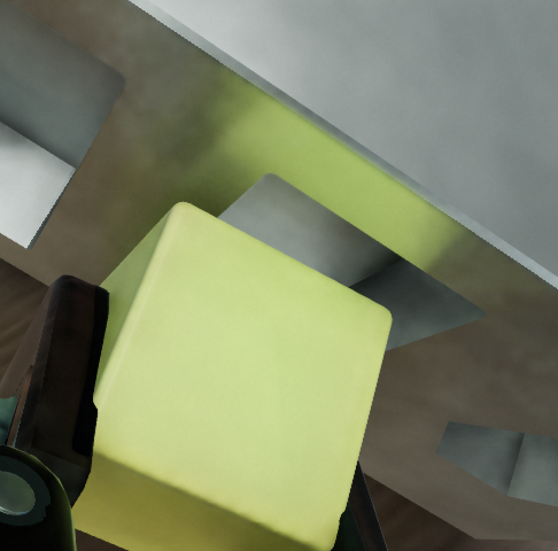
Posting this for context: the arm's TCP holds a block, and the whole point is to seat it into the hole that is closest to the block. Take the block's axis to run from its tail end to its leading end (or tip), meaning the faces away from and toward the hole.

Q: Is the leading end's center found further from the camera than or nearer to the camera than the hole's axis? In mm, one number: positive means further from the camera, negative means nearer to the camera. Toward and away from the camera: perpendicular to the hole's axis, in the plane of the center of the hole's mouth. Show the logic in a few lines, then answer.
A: Leading end at (194, 320), hole at (267, 309)
Gap along the axis ≈ 5.3 mm
Pushed straight in, it lands at (209, 291)
Its miss has a component of 9.6 px further from the camera
Scale that way ≈ 2.76 px/mm
Offset = 9.6 / 2.76 = 3.5 mm
Answer: 3.5

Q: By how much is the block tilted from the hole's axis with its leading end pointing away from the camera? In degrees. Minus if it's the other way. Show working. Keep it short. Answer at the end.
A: Leading end at (194, 320)
20 mm back along its center line: (147, 449)
If it were straight, that would be at (132, 443)
The difference has a component of 0.7 px nearer to the camera
At about 1.56 px/mm, that's 0.7 / 1.56 = 0.4 mm
Its tail end leans asin(0.4 / 20) = 1° that way, so its leading end points further from the camera
Answer: 1

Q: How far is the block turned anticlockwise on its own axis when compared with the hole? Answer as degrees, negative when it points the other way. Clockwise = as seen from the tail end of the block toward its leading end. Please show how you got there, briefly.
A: Across its leading end, its midline runs from (103, 275) to (280, 363)
Matched to the hole, that would run from (102, 276) to (281, 363)
So it's rolled about 1° clockwise
Answer: -1

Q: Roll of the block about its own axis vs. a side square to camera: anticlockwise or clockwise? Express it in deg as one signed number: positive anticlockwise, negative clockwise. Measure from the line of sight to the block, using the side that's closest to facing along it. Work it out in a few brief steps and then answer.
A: Across its leading end, its midline runs from (103, 275) to (280, 363)
Square to the camera, that would run from (98, 285) to (289, 356)
So it's rolled about 16° clockwise
Answer: -16

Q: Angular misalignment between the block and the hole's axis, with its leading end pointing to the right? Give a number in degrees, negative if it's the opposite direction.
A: -6

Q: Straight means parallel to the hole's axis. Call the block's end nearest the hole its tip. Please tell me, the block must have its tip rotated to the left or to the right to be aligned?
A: To the right.
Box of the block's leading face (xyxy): [54, 193, 398, 397]
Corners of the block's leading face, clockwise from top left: (179, 193), (398, 310), (202, 397), (54, 328)
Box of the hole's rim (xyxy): [120, 170, 491, 391]
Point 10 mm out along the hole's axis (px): (240, 368)
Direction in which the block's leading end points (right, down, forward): [0.32, -0.84, 0.43]
